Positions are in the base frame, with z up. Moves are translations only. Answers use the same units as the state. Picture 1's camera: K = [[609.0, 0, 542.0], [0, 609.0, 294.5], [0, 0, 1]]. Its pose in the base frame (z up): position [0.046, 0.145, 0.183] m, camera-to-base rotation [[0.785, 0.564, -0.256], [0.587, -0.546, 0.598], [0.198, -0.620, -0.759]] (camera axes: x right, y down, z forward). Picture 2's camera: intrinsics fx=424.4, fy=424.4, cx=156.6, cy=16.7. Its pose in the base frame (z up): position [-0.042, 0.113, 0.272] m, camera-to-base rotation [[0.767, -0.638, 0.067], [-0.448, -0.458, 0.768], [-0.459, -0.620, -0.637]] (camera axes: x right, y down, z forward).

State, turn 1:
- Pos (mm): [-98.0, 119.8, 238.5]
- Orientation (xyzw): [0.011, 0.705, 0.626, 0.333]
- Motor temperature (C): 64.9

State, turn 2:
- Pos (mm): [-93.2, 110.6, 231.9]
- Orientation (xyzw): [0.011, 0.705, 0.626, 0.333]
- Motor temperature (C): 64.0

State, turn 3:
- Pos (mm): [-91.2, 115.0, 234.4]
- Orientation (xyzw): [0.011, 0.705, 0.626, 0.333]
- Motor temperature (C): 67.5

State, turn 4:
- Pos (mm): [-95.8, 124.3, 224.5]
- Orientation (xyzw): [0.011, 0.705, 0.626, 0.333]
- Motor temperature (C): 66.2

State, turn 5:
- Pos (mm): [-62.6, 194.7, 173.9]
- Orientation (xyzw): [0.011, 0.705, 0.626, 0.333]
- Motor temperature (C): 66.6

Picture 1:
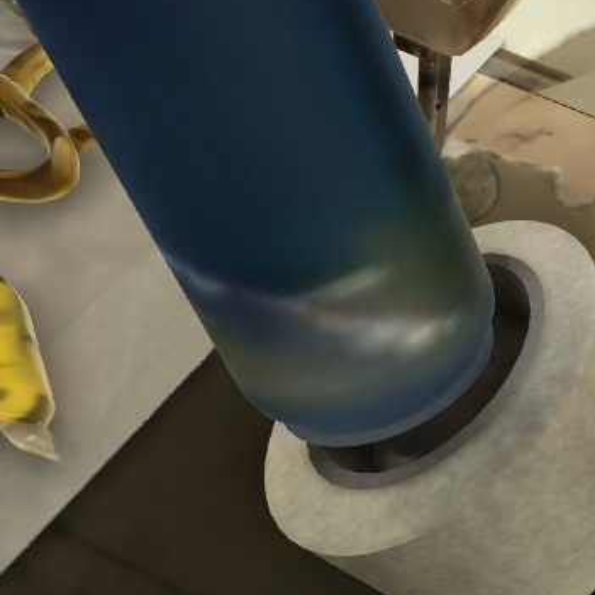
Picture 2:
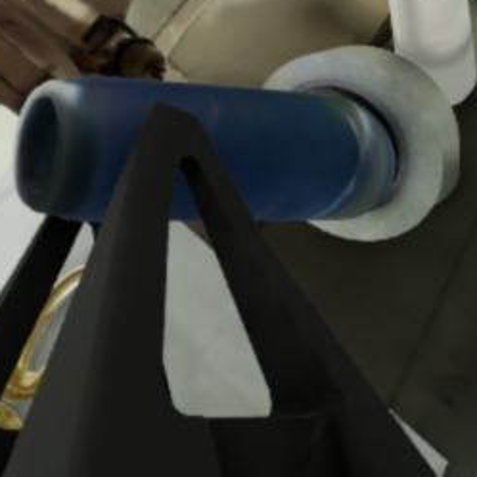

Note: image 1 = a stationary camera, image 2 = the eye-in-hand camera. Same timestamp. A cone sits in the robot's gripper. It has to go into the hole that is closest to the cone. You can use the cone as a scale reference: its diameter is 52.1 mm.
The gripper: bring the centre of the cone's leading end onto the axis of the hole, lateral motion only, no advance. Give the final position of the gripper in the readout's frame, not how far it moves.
[-65.2, 200.9, 174.1]

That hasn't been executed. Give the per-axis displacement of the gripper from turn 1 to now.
[35.4, 74.9, -64.6]
